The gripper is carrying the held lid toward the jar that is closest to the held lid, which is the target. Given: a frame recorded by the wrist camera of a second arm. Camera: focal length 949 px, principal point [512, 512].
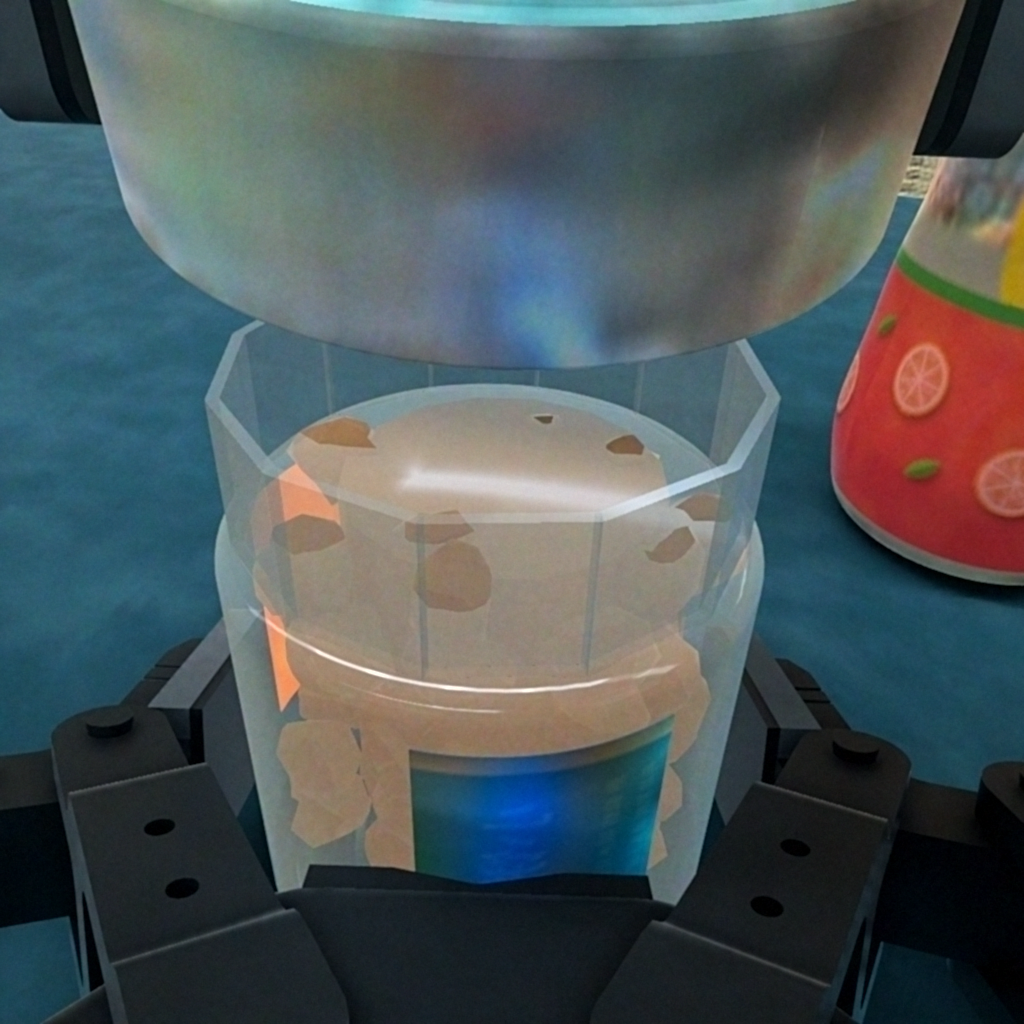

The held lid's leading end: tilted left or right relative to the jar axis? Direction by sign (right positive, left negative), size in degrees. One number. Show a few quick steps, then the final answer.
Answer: Leading end at [509, 146]
10 mm back along its center line: [513, 31]
If it were straight, that would be at [513, 25]
The difference has a component of 0.1 px left
At about 11.77 px/mm, that's 0.1 / 11.77 = 0.0 mm
Its top leans asin(0.0 / 10) = 0° that way
So: 0

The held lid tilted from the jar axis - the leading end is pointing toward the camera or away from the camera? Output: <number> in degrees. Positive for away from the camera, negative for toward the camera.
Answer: 11

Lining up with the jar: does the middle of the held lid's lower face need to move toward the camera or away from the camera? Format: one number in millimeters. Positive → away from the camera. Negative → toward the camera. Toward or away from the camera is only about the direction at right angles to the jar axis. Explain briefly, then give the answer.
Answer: Leading end at [509, 146], jar at [496, 361]
Gap along the axis ≈ 23.6 mm
Pushed straight on, it lands at [501, 378]
Its miss has a component of 17.2 px toward the camera
Scale that way ≈ 4.18 px/mm
Offset = 17.2 / 4.18 = 4.1 mm
So: 4.1

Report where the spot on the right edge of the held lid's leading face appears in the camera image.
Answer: [875, 161]

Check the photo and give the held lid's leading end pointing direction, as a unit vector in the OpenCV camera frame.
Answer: [-0.03, 0.70, 0.72]

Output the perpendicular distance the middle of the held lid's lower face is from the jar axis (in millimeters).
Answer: 4.1 mm

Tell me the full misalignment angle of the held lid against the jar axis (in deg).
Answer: 11°
